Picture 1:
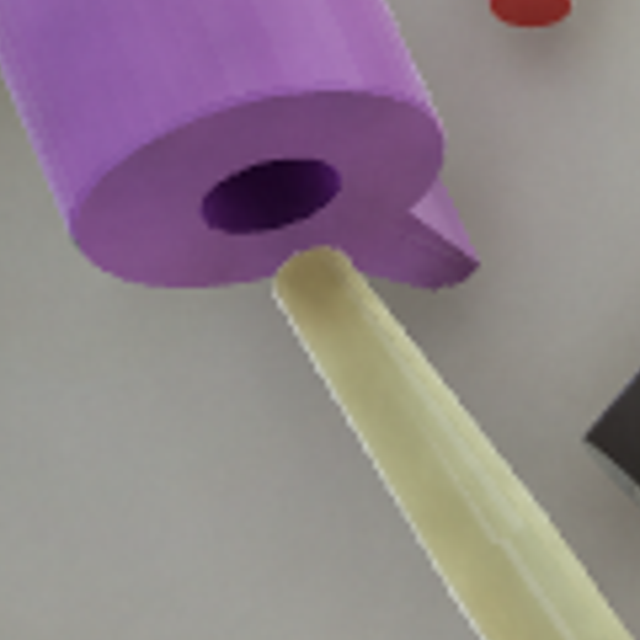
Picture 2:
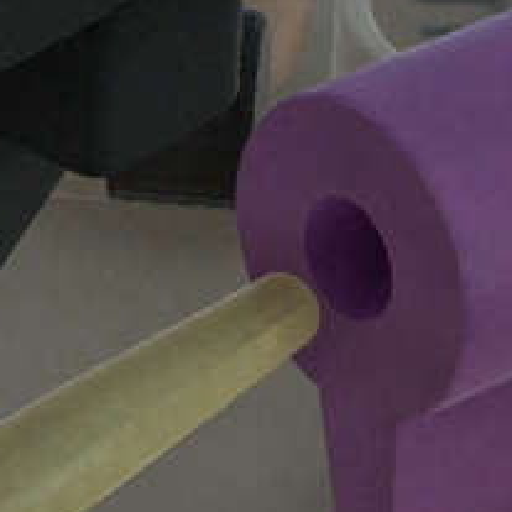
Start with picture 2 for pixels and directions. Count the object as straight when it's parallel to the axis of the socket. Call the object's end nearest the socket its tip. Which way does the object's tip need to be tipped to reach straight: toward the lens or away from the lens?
Toward the lens, by 6°.

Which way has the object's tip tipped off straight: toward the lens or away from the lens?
Away from the lens, by 6°.

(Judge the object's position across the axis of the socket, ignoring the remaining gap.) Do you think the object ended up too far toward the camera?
No

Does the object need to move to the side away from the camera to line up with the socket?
No

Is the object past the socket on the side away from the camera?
Yes

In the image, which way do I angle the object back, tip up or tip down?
Tip down

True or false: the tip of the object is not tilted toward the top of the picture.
False

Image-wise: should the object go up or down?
Up
